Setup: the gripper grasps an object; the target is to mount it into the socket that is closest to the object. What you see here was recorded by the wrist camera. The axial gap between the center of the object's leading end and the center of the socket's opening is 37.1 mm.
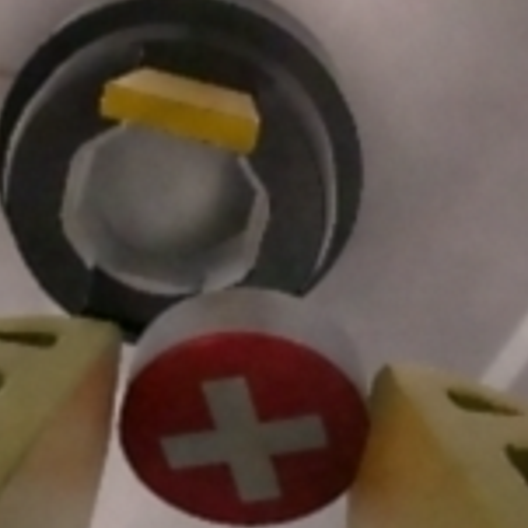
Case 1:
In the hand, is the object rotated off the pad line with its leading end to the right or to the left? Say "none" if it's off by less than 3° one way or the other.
none

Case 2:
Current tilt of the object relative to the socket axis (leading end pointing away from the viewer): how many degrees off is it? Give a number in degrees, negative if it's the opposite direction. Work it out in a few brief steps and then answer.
If it were straight, the object would be seen about 34° from end-on
It's seen about 38° from end-on
Its back end leans 38 - 34 = 4° away from the viewer, so its leading end points toward the viewer
Answer: -4

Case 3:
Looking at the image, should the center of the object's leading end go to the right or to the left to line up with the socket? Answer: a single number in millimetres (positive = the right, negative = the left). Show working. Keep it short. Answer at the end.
Leading end at x=248, y=386, socket at x=160, y=227
Gap along the axis ≈ 37.1 mm
Pushed straight in, it lands at x=262, y=219
Its miss has a component of 98.4 px to the right
Scale that way ≈ 7.89 px/mm
Offset = 98.4 / 7.89 = 12.5 mm
Answer: -12.5

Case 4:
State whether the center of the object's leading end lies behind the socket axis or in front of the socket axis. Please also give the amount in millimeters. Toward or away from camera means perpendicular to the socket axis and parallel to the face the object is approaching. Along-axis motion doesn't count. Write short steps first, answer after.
Leading end at x=248, y=386, socket at x=160, y=227
Gap along the axis ≈ 37.1 mm
Pushed straight in, it lands at x=262, y=219
Its miss has a component of 27.7 px toward the viewer
Scale that way ≈ 7.13 px/mm
Offset = 27.7 / 7.13 = 3.9 mm
Answer: in front, 3.9 mm

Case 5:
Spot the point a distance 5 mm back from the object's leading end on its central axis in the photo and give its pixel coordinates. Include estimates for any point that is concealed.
x=245, y=420

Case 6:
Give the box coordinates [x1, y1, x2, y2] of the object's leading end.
[130, 286, 367, 472]

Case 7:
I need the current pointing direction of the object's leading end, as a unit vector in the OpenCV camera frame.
[0.07, -0.45, 0.89]

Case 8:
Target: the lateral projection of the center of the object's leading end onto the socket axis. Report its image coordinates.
x=110, y=393

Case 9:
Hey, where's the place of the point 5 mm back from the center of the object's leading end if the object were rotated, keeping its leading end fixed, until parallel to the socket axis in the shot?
x=245, y=417

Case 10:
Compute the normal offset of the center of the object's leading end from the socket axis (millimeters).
13.1 mm
